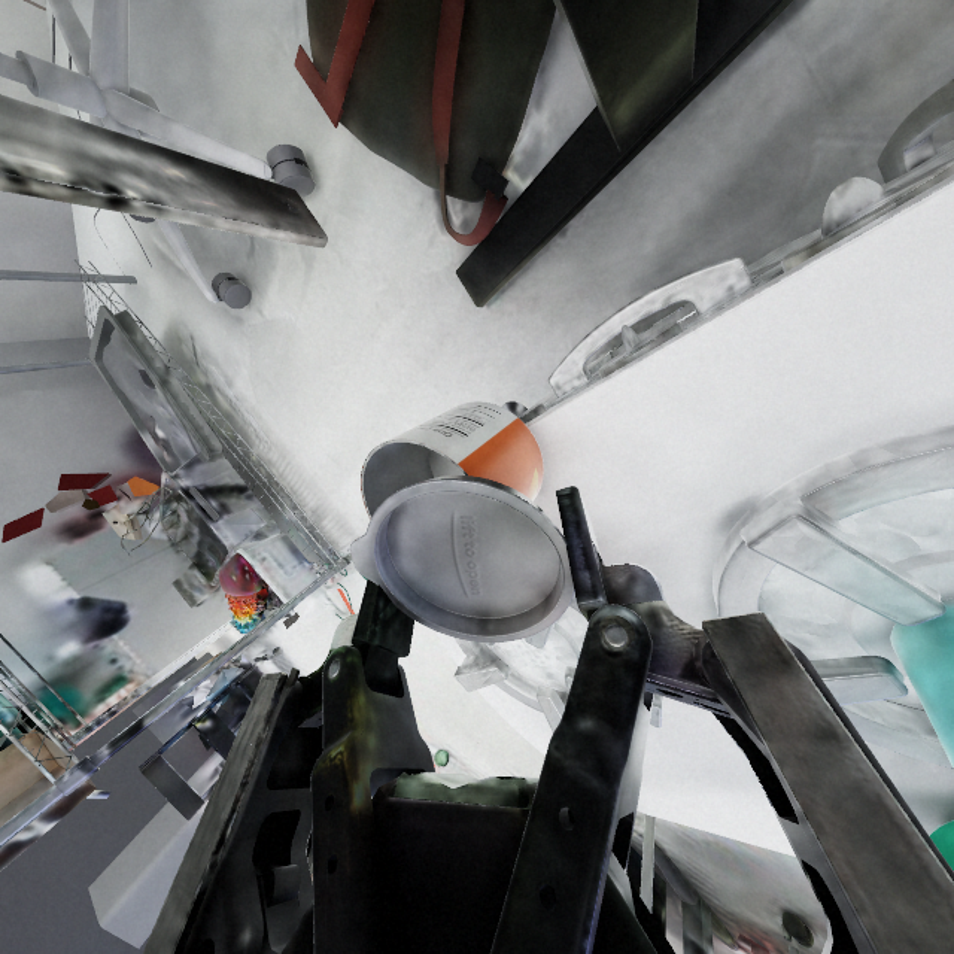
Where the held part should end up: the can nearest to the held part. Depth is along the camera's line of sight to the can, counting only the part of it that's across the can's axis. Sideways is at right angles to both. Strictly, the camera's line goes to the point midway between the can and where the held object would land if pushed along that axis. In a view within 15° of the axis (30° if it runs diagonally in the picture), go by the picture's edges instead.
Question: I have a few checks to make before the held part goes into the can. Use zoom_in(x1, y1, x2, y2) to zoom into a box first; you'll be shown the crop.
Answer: zoom_in(360, 330, 820, 790)
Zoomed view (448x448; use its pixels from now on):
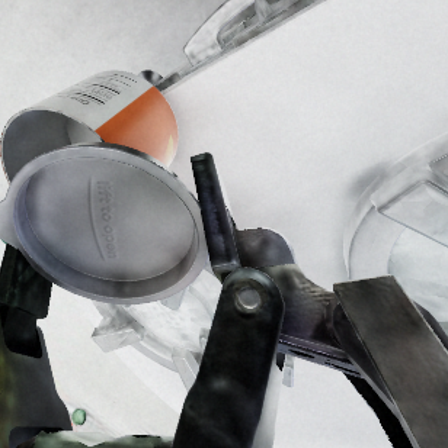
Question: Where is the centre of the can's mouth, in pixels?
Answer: (60,181)
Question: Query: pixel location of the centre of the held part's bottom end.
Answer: (106,220)
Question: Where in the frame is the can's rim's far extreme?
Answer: (33,214)
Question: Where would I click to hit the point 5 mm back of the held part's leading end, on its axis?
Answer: (103,230)
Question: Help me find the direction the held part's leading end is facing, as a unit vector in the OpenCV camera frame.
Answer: [0.19, -0.48, 0.86]
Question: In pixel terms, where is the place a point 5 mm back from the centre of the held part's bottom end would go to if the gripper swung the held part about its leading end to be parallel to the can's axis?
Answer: (99,229)
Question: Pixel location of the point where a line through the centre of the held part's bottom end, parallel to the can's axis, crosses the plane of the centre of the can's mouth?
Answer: (122,200)
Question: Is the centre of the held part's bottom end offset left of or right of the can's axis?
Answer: Right
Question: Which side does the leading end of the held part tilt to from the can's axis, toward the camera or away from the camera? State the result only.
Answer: Away
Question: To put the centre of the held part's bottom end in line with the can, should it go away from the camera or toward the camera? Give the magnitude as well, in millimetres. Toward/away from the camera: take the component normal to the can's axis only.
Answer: Away, 17 mm
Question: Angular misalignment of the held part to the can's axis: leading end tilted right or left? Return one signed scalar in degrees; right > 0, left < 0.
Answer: -13
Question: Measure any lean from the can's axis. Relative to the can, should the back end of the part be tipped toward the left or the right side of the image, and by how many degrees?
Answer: Toward the left side, 13 degrees
